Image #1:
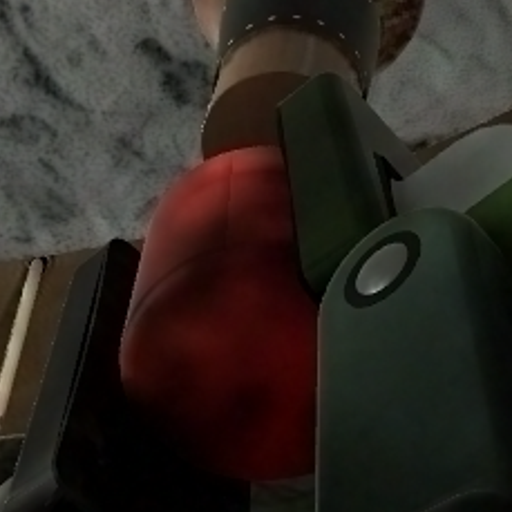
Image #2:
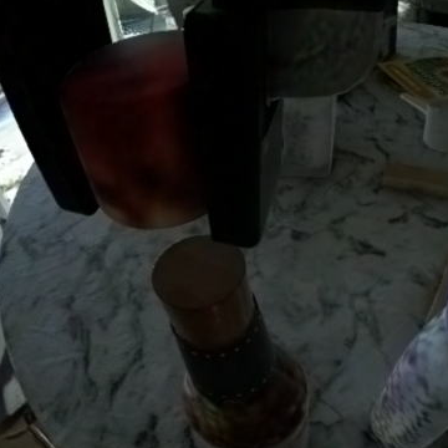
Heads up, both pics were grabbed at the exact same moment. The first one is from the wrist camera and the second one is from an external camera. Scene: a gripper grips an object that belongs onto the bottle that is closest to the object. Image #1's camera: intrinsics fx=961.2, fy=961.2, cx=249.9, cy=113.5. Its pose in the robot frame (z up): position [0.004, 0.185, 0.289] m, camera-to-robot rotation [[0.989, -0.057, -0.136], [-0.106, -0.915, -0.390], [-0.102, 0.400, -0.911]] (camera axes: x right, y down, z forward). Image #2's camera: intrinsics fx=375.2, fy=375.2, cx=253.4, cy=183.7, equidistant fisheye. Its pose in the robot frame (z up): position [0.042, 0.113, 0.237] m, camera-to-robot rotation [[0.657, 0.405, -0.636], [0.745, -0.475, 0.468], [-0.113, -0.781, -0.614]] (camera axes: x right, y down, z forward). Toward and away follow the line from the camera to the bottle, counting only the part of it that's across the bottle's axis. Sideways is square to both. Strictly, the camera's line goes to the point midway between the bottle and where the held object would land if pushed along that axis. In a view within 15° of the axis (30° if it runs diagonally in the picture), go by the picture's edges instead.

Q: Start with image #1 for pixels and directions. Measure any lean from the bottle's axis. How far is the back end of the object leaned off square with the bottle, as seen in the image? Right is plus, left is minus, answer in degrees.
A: 7°
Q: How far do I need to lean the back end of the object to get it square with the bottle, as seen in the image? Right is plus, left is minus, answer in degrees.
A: -7°
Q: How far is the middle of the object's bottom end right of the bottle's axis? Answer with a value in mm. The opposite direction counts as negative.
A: 0
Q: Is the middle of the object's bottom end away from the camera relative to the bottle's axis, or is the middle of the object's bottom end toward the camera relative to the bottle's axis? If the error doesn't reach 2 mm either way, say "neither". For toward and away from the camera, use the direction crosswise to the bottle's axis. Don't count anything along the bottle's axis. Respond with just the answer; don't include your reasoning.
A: neither
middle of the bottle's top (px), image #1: x=280, y=147
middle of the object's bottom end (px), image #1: x=266, y=254
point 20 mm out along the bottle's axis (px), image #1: x=267, y=224
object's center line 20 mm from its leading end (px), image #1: x=272, y=378
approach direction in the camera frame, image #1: [0.10, -0.40, 0.91]
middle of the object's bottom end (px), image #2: x=166, y=172
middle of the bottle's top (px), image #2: x=197, y=268
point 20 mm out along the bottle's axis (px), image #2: x=173, y=199
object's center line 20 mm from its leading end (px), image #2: x=139, y=66
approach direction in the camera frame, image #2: [0.11, 0.78, 0.61]
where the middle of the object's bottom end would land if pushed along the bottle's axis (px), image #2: x=198, y=269
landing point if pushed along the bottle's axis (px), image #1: x=283, y=146
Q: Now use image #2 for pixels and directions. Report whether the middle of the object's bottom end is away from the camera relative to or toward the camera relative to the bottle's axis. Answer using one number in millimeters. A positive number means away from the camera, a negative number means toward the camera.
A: 0
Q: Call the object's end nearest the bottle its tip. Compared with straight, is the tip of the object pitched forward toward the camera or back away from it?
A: The tip is pitched back away from the camera.
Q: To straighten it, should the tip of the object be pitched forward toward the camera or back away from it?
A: The tip should be pitched forward toward the camera.
